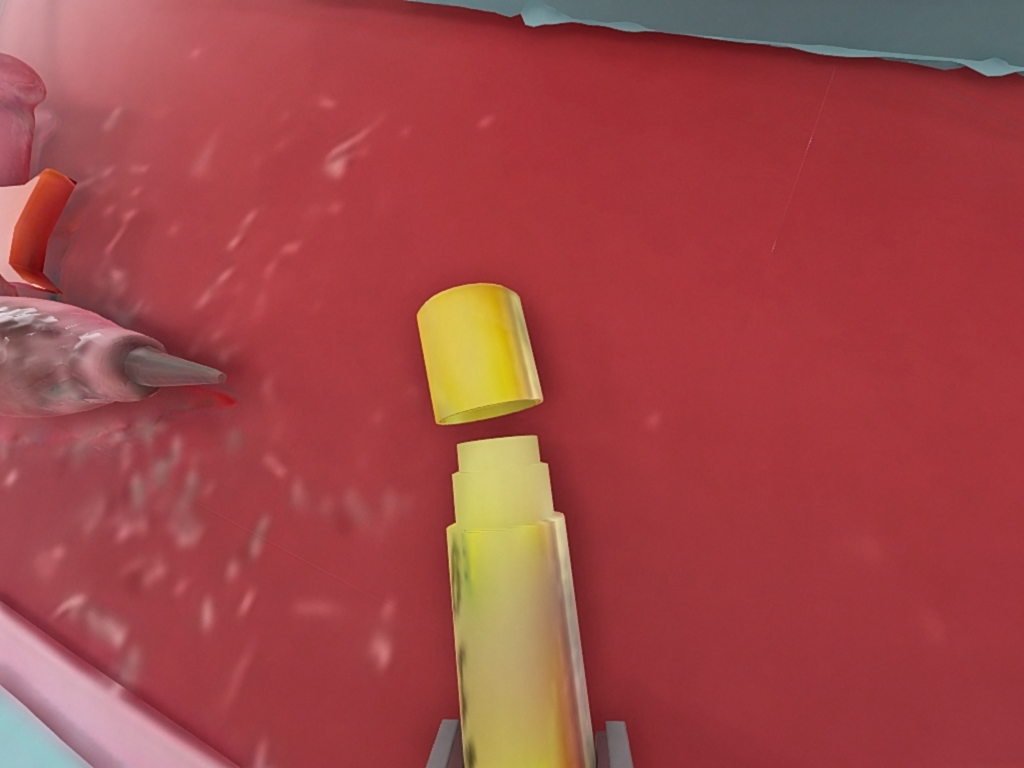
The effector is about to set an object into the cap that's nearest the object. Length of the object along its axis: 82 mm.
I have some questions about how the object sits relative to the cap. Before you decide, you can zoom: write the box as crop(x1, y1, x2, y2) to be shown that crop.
crop(190, 138, 820, 768)
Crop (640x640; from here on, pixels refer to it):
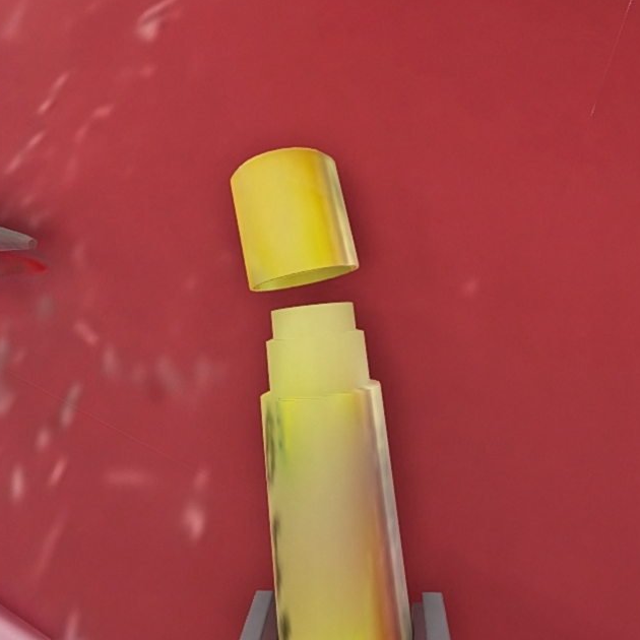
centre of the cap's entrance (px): (305, 278)
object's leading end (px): (312, 307)
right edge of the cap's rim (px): (352, 268)
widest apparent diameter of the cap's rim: 97 px
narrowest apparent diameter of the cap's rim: 12 px
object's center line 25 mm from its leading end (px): (325, 433)
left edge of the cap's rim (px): (257, 288)
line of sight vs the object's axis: 87°
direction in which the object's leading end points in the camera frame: [-0.11, -0.98, 0.19]
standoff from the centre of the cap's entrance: 7 mm
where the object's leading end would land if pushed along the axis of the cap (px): (305, 276)
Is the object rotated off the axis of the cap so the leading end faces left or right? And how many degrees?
right, 6°
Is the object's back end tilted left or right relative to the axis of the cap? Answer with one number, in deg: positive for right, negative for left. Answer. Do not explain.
-6
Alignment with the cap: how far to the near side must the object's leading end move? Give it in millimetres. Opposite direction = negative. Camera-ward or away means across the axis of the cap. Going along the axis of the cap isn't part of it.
-2
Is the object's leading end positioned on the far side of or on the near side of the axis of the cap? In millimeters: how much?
near side, 2 mm
